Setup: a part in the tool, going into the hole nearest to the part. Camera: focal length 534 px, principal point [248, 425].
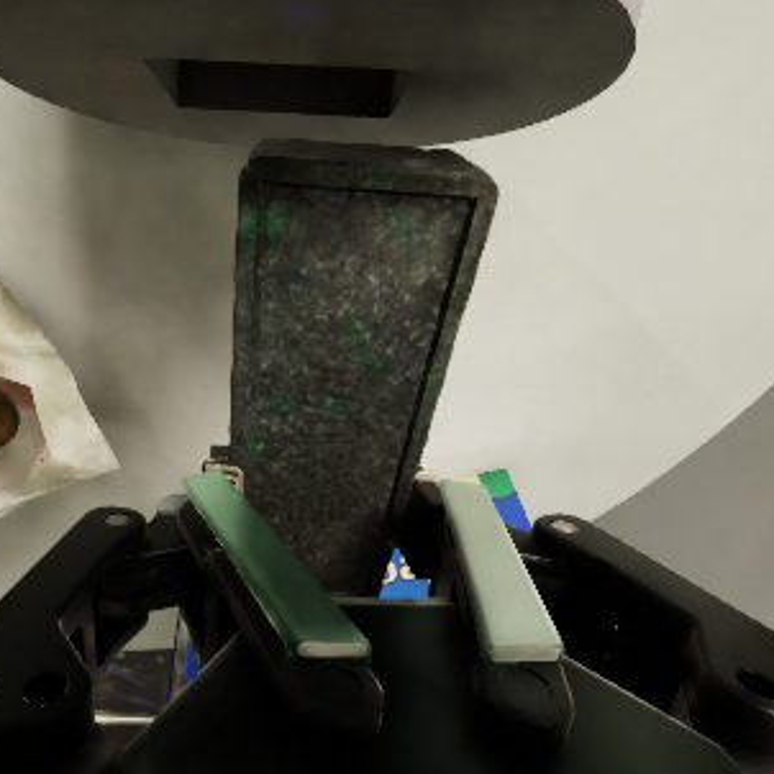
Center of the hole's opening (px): [280, 91]
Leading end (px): [364, 150]
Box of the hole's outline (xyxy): [140, 57, 421, 118]
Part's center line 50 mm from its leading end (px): [330, 366]
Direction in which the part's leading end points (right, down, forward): [0.05, -0.82, -0.57]
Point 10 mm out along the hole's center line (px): [276, 144]
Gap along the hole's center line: 11.3 mm
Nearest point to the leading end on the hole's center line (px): [276, 151]
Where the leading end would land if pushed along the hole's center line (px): [371, 87]
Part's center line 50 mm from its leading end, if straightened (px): [336, 388]
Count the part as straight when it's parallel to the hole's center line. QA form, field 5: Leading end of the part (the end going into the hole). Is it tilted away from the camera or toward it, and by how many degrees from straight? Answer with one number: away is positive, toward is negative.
-18°
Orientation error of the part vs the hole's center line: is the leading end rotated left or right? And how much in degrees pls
Right, 1 degree
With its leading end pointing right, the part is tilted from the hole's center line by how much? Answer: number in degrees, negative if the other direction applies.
+1
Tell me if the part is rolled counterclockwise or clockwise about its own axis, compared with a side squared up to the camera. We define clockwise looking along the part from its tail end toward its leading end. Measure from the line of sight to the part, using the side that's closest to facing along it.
Clockwise
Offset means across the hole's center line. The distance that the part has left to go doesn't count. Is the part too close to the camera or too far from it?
Too close
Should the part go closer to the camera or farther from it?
Farther
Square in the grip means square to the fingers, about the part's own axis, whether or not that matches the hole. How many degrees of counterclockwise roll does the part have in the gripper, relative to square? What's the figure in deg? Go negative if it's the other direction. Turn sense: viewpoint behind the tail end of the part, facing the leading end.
+8
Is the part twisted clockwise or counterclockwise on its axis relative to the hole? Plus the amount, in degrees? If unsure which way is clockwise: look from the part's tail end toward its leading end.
0 degrees
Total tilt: 18 degrees
